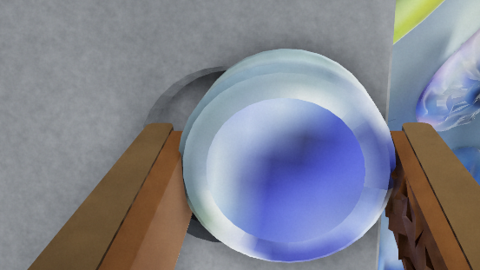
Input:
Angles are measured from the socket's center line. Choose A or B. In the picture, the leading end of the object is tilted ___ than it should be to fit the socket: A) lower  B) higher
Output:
B

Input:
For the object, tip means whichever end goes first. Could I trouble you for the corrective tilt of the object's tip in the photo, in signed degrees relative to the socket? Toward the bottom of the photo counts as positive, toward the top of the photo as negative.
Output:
+17°

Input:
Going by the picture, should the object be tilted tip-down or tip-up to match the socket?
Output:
tip-down

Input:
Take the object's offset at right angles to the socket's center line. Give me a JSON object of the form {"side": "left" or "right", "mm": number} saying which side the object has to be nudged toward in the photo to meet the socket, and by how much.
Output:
{"side": "left", "mm": 11.3}

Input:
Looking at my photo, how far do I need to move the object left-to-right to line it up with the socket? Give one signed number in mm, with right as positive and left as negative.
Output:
-11.3 mm

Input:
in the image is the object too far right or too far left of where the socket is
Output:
too far right

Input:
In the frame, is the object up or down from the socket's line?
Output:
It's up from the line in the frame.

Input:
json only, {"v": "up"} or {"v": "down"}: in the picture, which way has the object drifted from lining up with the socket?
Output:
{"v": "up"}

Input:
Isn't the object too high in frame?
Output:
Yes
